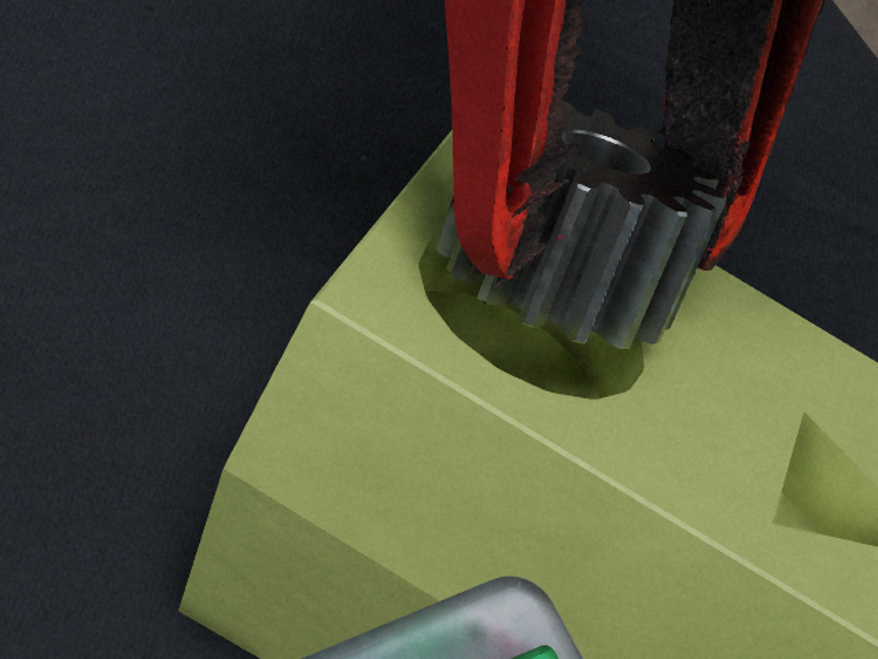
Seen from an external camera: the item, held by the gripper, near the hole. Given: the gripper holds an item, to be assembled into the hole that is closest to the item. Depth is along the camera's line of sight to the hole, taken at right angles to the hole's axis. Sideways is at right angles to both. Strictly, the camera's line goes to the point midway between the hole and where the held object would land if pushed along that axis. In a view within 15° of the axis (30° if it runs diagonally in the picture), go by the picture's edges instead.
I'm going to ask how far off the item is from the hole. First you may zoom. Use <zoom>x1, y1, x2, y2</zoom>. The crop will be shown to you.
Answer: <zoom>390, 150, 750, 510</zoom>
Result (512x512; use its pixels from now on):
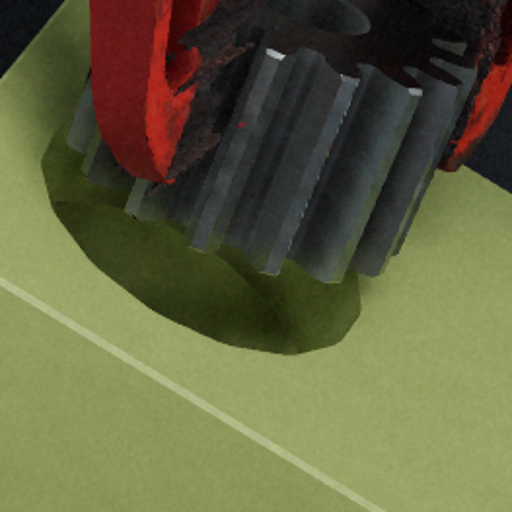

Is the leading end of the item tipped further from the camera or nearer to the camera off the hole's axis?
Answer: Nearer

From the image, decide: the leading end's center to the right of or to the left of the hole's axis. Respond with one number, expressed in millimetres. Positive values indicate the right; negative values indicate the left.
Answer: 0.5

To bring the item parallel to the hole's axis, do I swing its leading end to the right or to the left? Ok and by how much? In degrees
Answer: Left, 9°

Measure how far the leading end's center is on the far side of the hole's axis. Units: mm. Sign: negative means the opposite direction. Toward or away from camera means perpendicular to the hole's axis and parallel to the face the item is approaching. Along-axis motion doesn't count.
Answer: -0.3
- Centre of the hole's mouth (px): [204, 228]
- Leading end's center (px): [231, 191]
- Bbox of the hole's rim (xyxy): [44, 111, 360, 353]
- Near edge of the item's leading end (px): [191, 250]
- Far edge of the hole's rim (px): [249, 154]
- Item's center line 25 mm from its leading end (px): [306, 4]
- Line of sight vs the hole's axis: 59°
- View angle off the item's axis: 68°
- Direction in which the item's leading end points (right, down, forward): [-0.32, 0.85, 0.41]
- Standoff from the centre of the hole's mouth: 6.6 mm
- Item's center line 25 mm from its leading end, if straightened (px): [330, 29]
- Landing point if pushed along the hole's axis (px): [206, 231]
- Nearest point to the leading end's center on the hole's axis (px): [228, 187]
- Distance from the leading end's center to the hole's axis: 0.6 mm
